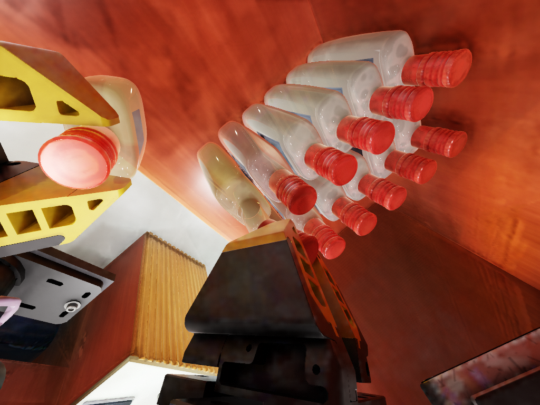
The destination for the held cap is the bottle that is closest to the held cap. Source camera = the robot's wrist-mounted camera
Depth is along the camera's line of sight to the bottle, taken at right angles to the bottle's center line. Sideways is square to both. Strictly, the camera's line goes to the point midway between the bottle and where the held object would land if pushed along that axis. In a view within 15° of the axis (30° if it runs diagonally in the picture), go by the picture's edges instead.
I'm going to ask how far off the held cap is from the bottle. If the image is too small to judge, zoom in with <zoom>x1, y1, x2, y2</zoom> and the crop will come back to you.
<zoom>230, 200, 340, 310</zoom>
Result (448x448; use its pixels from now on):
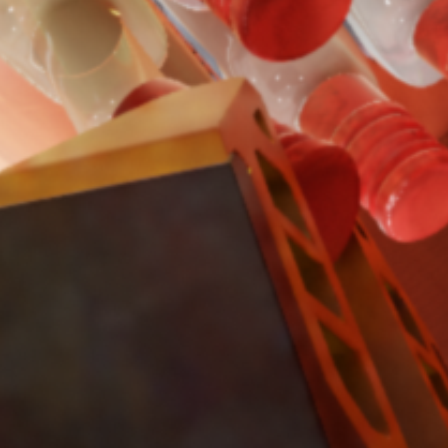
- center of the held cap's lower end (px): [148, 135]
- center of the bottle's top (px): [133, 123]
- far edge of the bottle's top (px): [154, 155]
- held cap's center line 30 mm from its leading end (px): [281, 204]
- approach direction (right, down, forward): [-0.39, -0.46, 0.80]
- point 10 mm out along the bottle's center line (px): [155, 157]
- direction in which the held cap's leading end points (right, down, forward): [-0.66, -0.24, 0.71]
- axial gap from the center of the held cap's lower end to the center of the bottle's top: 4.0 mm
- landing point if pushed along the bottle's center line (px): [139, 122]
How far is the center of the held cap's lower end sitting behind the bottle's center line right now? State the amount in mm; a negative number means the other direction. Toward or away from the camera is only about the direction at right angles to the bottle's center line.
0.6
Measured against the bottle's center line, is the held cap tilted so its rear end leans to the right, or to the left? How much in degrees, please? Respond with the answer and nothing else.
right, 21°
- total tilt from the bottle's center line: 21°
